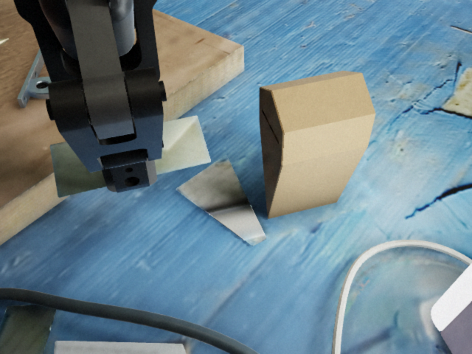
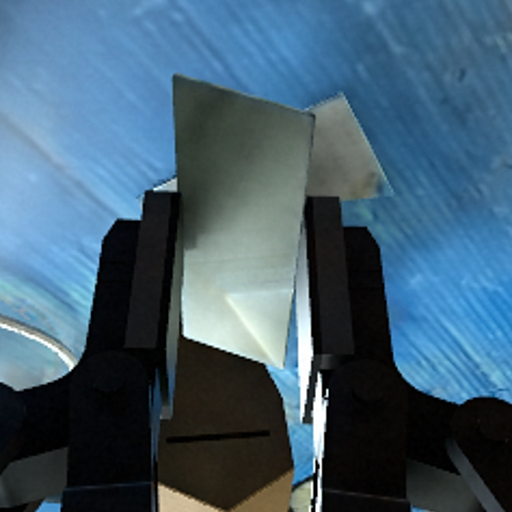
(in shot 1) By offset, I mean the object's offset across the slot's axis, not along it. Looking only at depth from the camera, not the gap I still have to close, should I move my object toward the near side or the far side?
Toward the near side.

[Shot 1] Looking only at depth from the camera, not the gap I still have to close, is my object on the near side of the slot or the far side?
It's on the far side.

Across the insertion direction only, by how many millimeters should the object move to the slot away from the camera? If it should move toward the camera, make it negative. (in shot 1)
-3.6 mm
